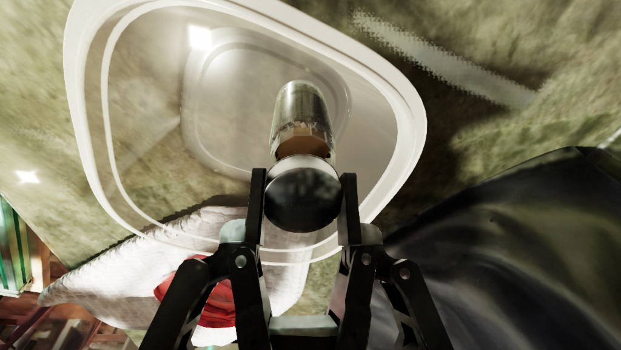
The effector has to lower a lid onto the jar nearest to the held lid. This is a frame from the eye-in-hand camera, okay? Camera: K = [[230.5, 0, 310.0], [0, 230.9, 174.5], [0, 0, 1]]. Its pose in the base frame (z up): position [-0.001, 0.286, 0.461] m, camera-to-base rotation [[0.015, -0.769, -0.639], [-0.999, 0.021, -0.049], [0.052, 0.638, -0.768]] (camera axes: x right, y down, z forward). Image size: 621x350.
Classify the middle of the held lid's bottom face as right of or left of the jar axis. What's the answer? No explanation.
left
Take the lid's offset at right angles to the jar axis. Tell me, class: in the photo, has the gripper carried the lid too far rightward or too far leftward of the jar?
It has carried it too far leftward.
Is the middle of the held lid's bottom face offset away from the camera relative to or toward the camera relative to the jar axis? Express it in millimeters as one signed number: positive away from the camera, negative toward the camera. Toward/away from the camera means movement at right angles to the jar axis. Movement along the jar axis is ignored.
13
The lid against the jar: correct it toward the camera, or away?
toward the camera
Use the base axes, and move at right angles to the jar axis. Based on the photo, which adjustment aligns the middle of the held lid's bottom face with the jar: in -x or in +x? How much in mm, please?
+x, 13 mm
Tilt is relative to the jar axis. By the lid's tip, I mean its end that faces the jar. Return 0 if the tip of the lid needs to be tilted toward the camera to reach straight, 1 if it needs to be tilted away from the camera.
0
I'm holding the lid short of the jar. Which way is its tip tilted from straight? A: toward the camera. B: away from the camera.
B
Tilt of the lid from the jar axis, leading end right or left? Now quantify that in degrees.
left, 2°
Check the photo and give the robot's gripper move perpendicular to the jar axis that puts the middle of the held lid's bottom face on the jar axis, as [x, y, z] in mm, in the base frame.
[12.9, -1.2, 0.0]
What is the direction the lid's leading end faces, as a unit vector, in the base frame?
[-0.16, 0.02, -0.99]
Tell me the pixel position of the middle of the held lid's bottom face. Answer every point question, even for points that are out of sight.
[301, 188]
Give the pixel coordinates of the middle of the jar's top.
[303, 162]
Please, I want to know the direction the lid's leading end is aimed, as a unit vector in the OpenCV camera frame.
[-0.08, -0.51, 0.86]
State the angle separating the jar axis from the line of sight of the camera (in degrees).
37°
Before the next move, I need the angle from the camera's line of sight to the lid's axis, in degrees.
34°
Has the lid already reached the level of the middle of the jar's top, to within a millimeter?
no
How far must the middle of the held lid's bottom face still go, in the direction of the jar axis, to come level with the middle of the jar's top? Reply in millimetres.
8 mm
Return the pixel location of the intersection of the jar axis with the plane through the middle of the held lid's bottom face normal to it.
[303, 170]
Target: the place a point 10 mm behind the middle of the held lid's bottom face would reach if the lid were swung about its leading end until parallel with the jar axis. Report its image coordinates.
[302, 200]
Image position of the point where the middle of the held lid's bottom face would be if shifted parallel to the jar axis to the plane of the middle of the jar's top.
[301, 179]
